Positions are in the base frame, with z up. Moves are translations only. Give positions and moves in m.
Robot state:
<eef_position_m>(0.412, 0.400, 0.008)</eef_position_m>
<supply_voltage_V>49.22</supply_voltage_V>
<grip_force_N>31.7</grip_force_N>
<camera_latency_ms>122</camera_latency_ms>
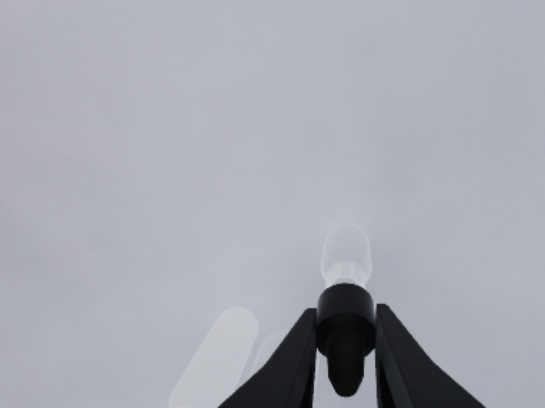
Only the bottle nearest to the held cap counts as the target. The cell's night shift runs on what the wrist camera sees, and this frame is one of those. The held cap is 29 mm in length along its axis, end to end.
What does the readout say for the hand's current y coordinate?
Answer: 0.400 m
